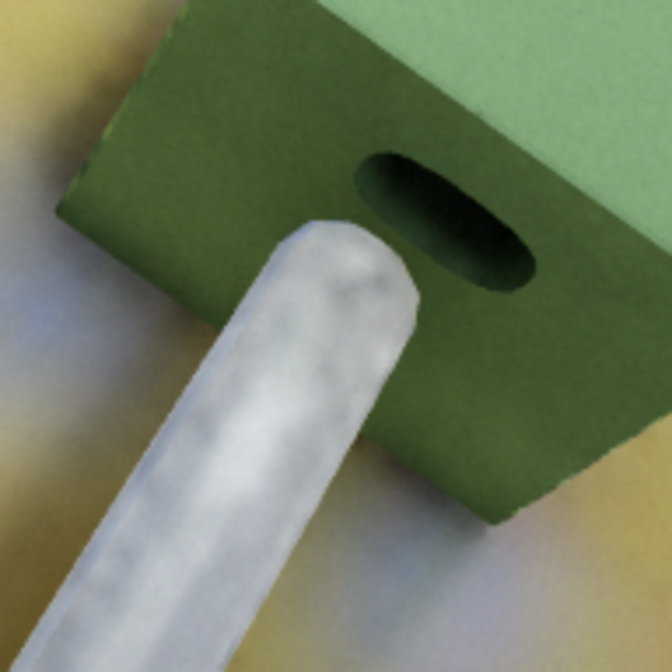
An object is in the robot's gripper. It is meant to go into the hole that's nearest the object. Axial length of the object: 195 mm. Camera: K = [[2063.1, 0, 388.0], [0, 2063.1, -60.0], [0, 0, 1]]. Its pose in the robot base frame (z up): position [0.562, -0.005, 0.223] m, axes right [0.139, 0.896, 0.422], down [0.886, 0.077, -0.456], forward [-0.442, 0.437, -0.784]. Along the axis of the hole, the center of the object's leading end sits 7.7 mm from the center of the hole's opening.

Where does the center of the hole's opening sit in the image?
(444, 223)
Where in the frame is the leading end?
(375, 241)
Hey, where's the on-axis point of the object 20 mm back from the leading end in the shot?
(263, 416)
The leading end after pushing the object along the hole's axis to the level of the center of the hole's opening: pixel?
(413, 180)
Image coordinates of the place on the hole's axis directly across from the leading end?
(407, 285)
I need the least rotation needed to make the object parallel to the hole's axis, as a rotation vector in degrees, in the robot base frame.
[-1, -1, 1]
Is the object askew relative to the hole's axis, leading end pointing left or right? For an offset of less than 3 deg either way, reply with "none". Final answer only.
none
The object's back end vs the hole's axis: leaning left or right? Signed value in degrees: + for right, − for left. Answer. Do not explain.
-1
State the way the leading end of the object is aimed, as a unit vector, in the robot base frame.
[-0.77, 0.63, 0.02]
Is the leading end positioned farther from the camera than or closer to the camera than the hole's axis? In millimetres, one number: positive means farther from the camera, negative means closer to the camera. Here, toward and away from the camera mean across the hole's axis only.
-4
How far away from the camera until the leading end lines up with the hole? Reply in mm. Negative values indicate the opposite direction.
4
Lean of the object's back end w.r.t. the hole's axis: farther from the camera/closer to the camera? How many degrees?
1 deg farther
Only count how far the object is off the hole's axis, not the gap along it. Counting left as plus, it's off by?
5 mm
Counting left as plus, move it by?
-5 mm
